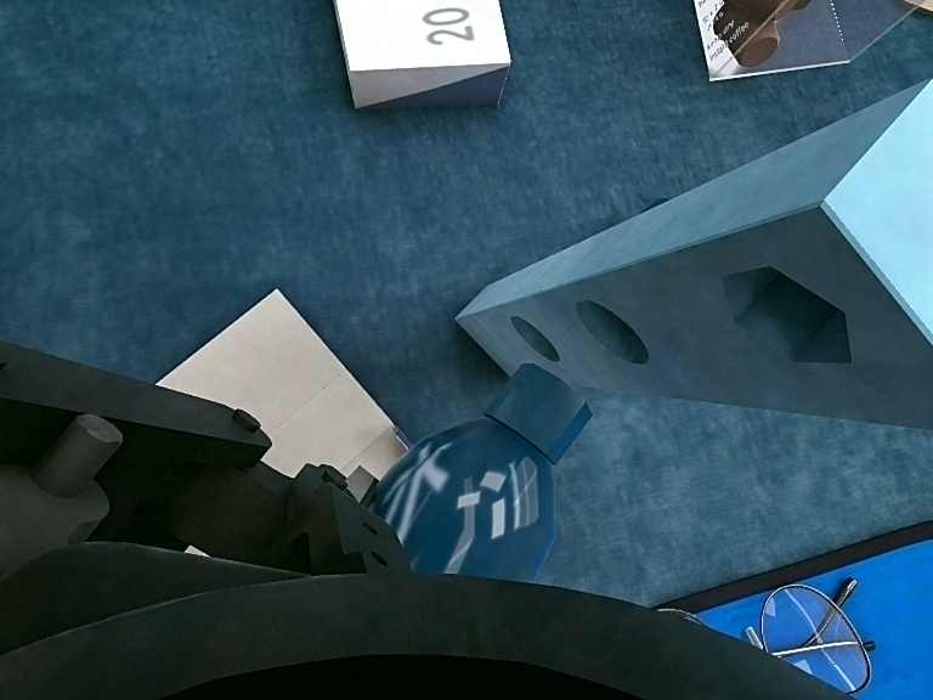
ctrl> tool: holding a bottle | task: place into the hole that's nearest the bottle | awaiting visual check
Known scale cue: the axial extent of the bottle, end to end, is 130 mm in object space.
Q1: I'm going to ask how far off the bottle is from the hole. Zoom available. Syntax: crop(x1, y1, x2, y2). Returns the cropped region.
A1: crop(380, 250, 780, 650)
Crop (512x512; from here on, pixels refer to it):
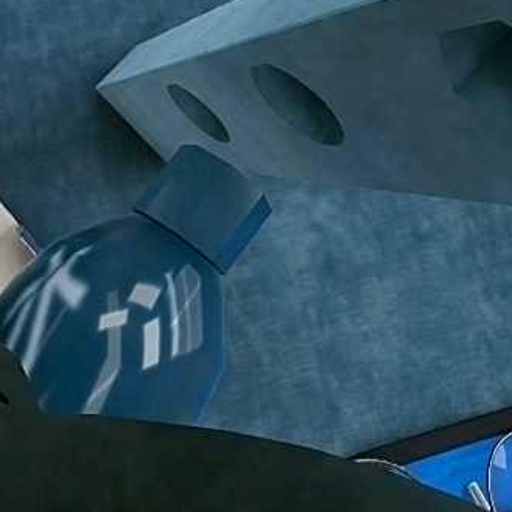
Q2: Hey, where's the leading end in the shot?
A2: (226, 176)
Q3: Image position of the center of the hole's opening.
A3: (295, 105)
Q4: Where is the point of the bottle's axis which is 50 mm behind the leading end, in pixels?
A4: (68, 390)
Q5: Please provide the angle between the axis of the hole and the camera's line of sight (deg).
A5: 70°
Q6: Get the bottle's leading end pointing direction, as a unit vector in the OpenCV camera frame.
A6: [0.61, -0.77, 0.17]
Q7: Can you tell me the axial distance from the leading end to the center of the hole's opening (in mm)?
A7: 19.0 mm
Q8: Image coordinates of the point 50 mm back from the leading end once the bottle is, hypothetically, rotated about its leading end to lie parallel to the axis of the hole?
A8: (45, 370)
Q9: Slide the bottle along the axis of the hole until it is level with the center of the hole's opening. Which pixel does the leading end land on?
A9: (290, 108)
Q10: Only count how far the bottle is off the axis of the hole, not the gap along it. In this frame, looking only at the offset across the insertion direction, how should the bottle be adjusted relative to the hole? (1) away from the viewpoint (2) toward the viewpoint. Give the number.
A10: 2
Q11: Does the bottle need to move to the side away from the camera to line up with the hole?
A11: No
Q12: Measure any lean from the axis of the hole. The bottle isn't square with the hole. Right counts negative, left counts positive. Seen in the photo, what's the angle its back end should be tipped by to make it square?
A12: 6°
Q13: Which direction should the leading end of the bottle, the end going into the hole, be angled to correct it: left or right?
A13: right
